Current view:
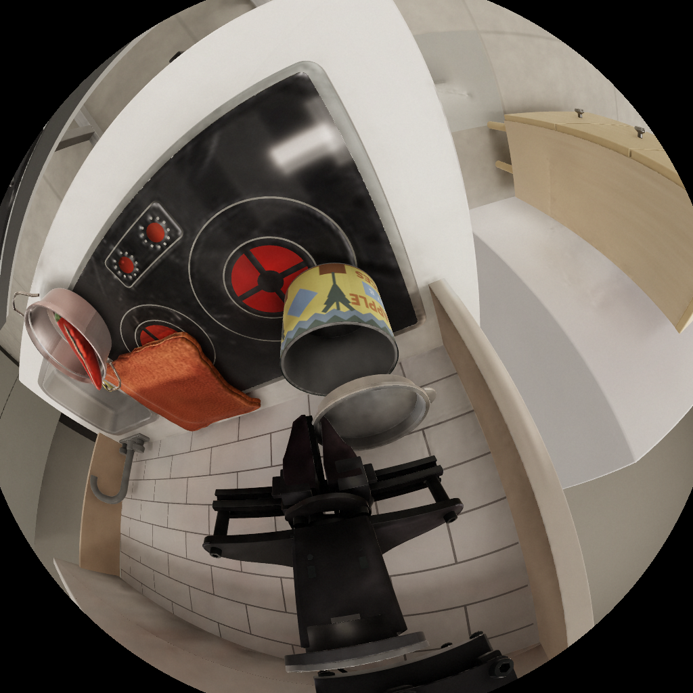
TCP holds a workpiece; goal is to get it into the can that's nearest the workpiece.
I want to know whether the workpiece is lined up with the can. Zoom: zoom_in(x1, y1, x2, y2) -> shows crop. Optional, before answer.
zoom_in(200, 260, 480, 540)
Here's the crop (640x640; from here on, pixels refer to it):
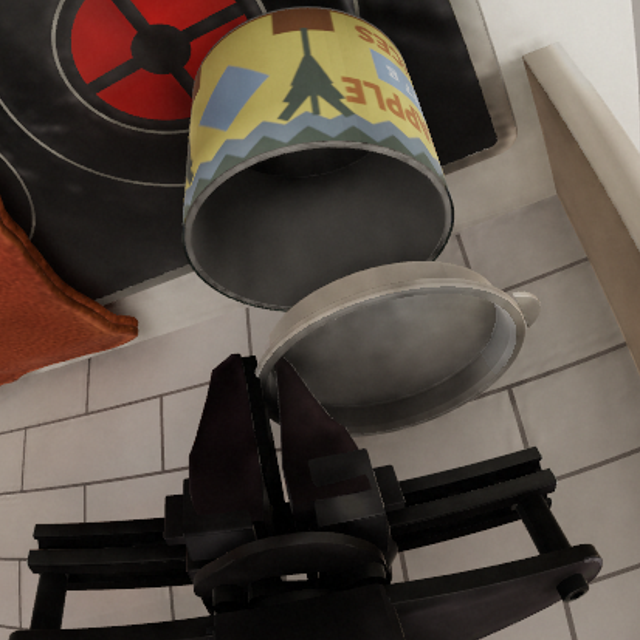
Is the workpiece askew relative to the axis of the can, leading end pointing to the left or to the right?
Left
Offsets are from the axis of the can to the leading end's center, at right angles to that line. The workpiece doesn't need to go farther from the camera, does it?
No, it doesn't.
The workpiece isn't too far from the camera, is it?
Yes, it is.
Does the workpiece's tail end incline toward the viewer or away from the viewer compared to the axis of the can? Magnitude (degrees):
6° toward
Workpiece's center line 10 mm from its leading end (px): (395, 376)
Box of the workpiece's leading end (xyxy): [264, 260, 497, 401]
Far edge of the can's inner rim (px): (334, 305)
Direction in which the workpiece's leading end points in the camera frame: [-0.19, -0.66, 0.73]
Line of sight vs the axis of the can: 53°
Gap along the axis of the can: 18.1 mm
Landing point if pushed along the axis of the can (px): (373, 280)
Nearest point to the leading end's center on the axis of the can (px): (329, 308)
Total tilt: 7°
